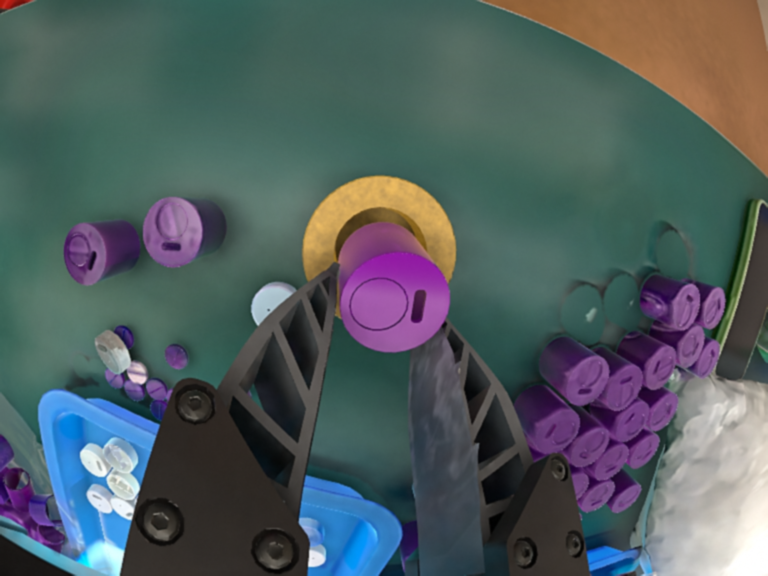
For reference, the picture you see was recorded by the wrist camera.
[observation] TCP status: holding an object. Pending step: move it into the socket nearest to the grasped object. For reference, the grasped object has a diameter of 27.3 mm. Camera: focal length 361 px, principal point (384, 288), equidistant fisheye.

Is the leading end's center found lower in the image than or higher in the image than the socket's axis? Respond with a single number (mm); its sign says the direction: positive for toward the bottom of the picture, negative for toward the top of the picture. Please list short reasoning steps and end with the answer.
Leading end at (381, 263), socket at (380, 254)
Gap along the axis ≈ 5.6 mm
Pushed straight in, it lands at (379, 261)
Its miss has a component of 6.7 px toward the bottom of the picture
Scale that way ≈ 2.98 px/mm
Offset = 6.7 / 2.98 = 2.2 mm
So: +2.2

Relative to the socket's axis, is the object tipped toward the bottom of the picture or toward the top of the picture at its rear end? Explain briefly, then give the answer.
Leading end at (381, 263)
30 mm back along its center line: (396, 305)
If it were straight, that would be at (393, 282)
The difference has a component of 24.0 px toward the bottom of the picture
At about 4.06 px/mm, that's 24.0 / 4.06 = 5.9 mm
Its rear end leans asin(5.9 / 30) = 11° that way, so its leading end points toward the top of the picture
So: Down
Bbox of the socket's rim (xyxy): [333, 207, 426, 300]
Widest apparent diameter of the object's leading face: 85 px
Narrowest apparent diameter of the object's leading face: 79 px
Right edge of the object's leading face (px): (423, 262)
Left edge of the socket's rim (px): (333, 255)
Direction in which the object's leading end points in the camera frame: [-0.13, -0.40, 0.91]
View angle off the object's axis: 21°
